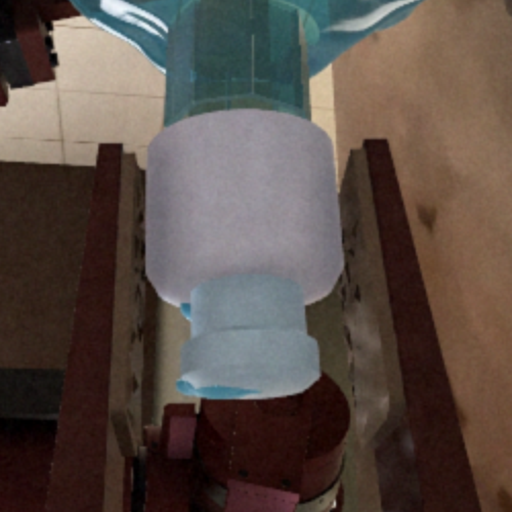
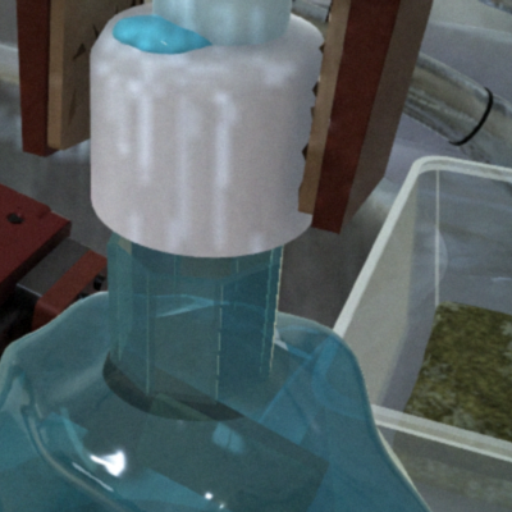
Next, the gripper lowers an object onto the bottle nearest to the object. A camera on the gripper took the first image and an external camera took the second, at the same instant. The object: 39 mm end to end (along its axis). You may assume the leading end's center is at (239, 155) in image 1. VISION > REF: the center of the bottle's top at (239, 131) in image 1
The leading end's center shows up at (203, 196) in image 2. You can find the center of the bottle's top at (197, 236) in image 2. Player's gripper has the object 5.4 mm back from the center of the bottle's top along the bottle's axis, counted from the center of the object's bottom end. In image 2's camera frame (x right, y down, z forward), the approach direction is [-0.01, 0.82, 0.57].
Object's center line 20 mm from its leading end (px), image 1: (244, 271)
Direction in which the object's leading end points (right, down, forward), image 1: [-0.02, -0.89, 0.46]
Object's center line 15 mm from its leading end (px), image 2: (210, 94)
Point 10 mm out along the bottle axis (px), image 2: (200, 171)
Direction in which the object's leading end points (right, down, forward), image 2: [-0.04, 0.81, 0.58]
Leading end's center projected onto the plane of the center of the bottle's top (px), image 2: (202, 230)
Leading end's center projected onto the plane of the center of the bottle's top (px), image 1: (239, 127)

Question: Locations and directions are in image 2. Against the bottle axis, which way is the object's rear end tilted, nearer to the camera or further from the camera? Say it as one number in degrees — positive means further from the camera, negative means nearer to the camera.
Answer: -1

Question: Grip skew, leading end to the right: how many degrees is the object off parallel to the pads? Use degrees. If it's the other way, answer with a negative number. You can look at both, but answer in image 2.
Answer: 0

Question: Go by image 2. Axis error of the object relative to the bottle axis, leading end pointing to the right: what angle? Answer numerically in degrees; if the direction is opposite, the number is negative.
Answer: -1

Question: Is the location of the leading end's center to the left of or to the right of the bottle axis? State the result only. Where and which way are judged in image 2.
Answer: Right

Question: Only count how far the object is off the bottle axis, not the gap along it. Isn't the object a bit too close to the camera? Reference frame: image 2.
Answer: No

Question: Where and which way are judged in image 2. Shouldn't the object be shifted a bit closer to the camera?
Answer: Yes
